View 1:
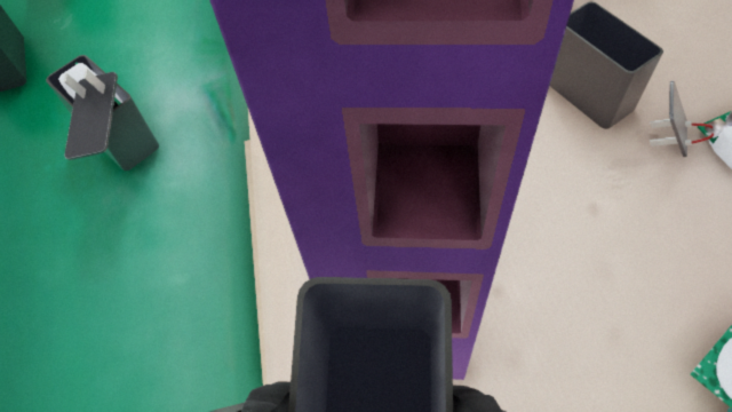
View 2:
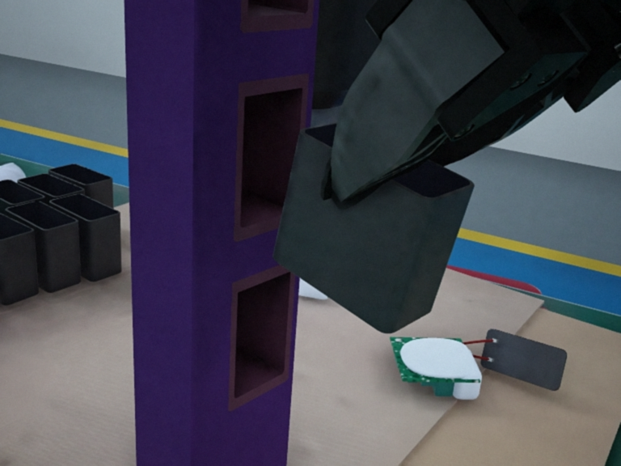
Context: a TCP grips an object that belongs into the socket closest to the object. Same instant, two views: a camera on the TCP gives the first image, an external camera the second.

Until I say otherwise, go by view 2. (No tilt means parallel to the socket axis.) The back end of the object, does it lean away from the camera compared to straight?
Yes

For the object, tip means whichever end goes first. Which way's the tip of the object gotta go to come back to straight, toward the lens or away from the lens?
Away

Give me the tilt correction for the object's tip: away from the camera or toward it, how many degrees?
Away from the camera, 5°

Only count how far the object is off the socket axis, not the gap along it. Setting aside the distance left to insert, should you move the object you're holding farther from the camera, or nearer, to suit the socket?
Farther

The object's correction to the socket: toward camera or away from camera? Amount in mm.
Away from camera, 9.3 mm.

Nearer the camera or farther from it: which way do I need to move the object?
Farther from it.

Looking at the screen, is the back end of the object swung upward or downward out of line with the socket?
downward

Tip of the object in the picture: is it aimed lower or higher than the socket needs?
higher

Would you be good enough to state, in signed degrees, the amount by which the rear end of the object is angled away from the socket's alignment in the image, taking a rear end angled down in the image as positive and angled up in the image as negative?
+8°

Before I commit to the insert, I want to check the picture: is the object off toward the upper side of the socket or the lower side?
It's off toward the lower side in the picture.

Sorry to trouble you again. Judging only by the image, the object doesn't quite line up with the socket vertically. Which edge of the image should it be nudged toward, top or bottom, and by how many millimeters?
Top, 6.1 mm

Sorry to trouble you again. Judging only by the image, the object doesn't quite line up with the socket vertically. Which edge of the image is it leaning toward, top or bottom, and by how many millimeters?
Bottom, 6.1 mm
